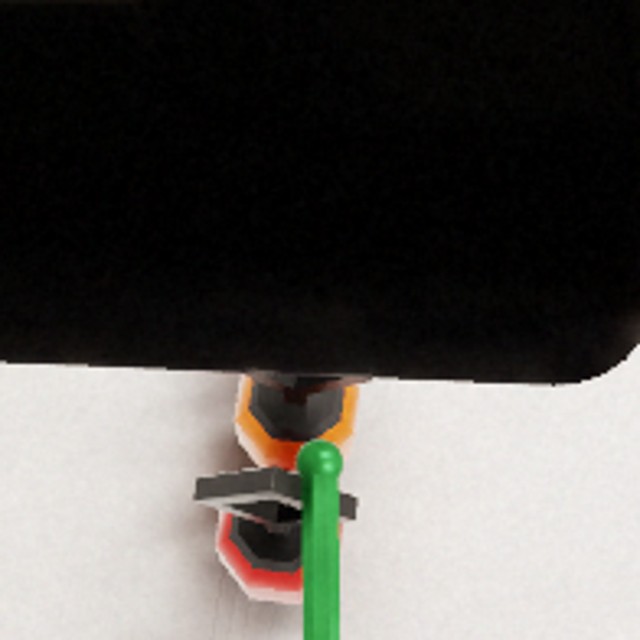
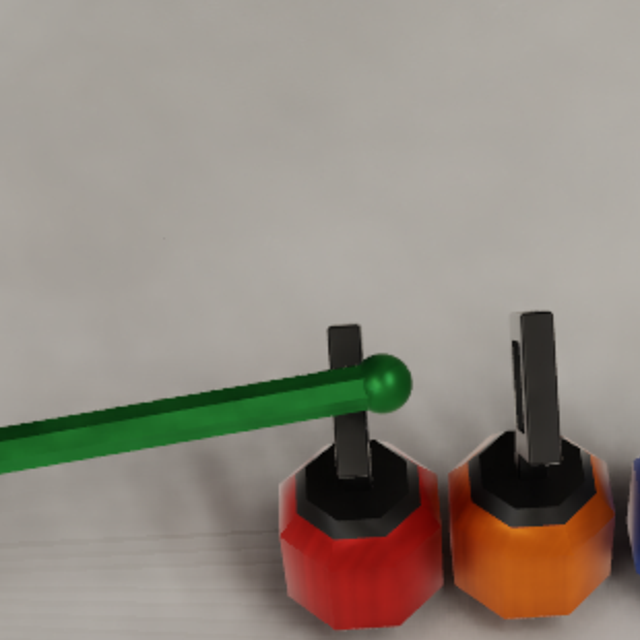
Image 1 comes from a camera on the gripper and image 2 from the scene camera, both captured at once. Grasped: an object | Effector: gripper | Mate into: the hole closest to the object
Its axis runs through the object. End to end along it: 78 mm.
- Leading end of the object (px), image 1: [319, 439]
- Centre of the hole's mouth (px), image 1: [293, 372]
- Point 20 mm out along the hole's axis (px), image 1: [271, 534]
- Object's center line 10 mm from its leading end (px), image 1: [320, 527]
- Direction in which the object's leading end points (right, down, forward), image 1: [-0.01, -0.95, 0.32]
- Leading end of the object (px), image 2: [412, 378]
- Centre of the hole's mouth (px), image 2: [518, 386]
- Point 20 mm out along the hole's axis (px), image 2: [304, 401]
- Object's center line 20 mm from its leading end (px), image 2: [188, 417]
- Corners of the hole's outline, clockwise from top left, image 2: [512, 340], [519, 342], [525, 434], [517, 428]
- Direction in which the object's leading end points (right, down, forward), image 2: [0.98, -0.17, 0.07]
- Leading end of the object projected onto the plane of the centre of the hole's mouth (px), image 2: [525, 370]
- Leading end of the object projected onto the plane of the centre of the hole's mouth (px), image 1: [330, 356]
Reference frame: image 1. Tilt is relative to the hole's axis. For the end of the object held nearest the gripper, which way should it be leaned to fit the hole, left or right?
left
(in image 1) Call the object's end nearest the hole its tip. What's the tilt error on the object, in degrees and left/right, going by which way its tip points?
7.6° left
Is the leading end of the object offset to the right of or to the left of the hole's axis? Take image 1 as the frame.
Right
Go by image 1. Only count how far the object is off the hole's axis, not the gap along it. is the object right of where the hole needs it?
yes
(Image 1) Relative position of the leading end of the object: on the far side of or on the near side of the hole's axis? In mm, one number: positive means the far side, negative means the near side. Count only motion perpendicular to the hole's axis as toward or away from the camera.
-7.0
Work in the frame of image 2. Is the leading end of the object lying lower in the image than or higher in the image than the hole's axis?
Higher
